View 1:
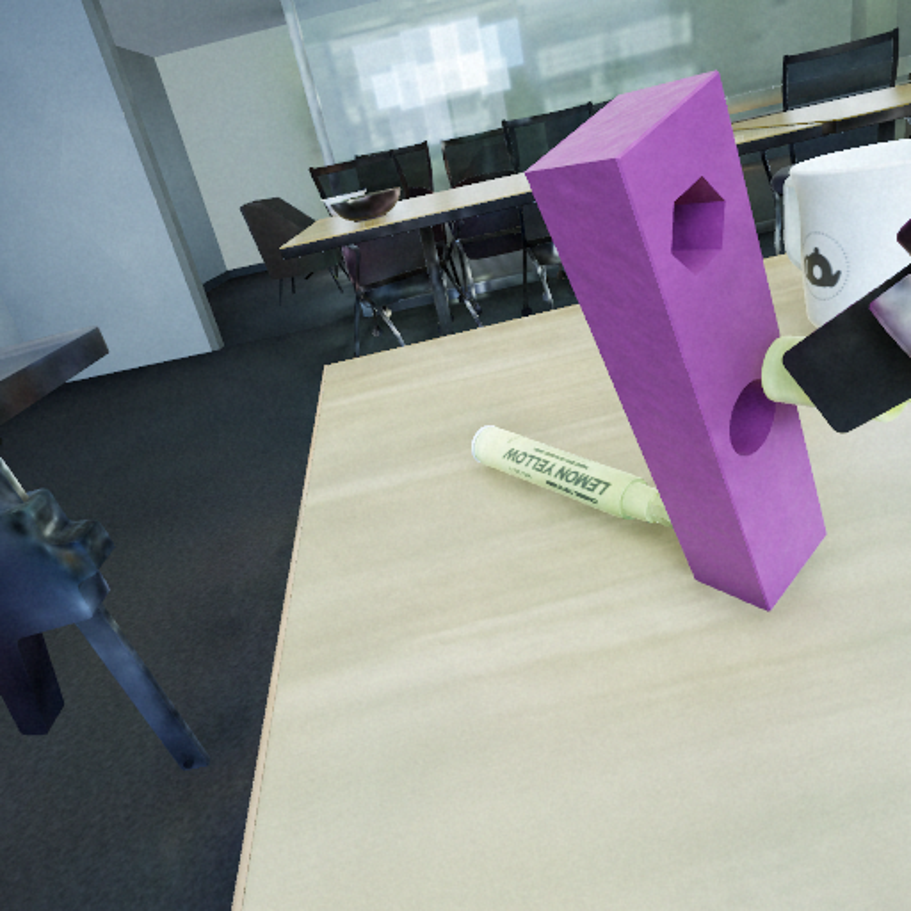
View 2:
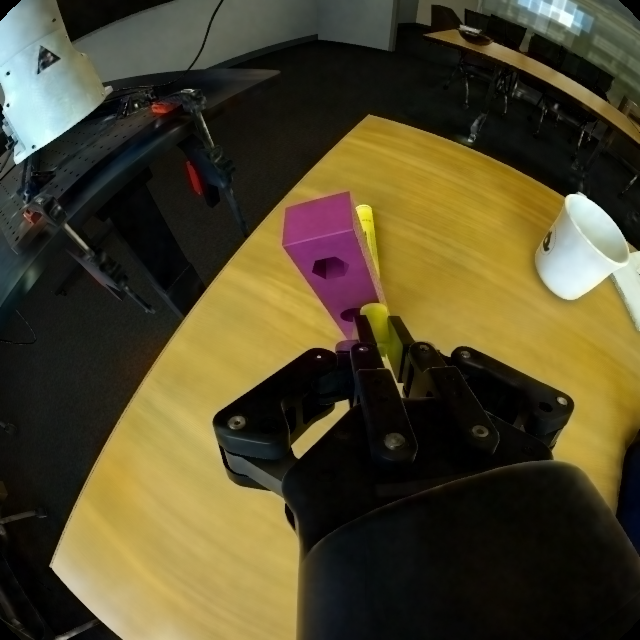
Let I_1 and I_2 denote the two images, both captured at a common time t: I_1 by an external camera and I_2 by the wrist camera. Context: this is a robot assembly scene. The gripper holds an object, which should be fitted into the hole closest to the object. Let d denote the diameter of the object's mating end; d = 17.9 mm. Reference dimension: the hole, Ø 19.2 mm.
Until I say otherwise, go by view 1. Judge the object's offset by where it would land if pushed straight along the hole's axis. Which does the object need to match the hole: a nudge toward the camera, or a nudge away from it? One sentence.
It needs a nudge toward the camera.

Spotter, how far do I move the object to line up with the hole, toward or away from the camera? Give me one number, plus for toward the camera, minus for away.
+4.8 mm
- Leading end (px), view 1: (780, 368)
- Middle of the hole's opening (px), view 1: (753, 417)
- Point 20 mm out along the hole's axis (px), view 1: (837, 434)
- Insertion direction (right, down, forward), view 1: [-0.58, -0.23, 0.79]
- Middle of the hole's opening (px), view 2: (355, 315)
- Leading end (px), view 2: (373, 309)
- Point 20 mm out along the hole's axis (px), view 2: (357, 345)
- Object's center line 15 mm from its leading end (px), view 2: (375, 332)
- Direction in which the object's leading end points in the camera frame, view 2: [0.01, -0.87, 0.49]
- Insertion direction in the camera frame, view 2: [0.00, -0.90, 0.44]
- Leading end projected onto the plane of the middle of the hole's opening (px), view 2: (373, 308)
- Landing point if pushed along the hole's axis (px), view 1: (775, 368)

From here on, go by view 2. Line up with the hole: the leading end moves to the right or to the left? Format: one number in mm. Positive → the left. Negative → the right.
11.2
